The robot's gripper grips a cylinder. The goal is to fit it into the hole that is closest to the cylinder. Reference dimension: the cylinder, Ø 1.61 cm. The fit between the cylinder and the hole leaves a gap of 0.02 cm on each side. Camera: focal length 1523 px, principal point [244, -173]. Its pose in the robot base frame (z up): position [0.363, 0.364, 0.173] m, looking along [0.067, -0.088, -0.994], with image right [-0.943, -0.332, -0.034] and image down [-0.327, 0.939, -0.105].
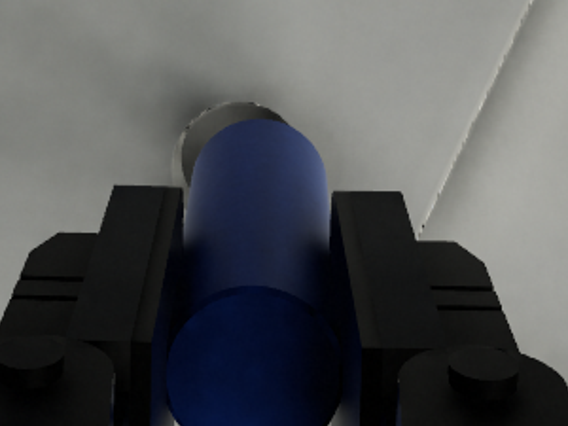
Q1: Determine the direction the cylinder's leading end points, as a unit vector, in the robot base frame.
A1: [0.08, -0.20, -0.98]

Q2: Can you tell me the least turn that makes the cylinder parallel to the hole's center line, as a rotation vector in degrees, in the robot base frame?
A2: [11, 5, 0]

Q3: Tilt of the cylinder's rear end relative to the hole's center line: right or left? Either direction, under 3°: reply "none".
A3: none

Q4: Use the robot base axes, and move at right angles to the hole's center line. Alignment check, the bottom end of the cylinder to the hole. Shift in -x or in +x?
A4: +x

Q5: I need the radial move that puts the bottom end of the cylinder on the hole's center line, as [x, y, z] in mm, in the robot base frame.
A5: [2.7, 0.7, 0.0]

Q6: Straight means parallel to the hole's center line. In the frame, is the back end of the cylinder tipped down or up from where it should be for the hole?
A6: down

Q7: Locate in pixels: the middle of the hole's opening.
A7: [239, 169]

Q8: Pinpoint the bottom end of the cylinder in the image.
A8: [259, 183]

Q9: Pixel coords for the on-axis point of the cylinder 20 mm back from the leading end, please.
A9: [257, 247]

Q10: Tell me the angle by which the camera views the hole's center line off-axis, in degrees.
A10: 6.9°

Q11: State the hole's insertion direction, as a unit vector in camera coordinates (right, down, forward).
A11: [0.03, 0.11, 0.99]

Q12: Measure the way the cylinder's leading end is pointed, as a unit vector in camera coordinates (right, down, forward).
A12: [0.02, -0.11, 0.99]

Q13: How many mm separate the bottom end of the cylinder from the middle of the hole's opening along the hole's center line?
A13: Hard to tell from nearly end-on: about 8 to 28 mm. A side view would settle it.

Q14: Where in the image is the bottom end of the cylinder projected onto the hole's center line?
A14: [235, 181]

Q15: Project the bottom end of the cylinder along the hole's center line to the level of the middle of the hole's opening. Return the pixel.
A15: [261, 171]

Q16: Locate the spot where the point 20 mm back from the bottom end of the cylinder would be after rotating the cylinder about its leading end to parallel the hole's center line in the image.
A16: [254, 207]

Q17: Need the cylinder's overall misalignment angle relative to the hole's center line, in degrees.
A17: 12.4°
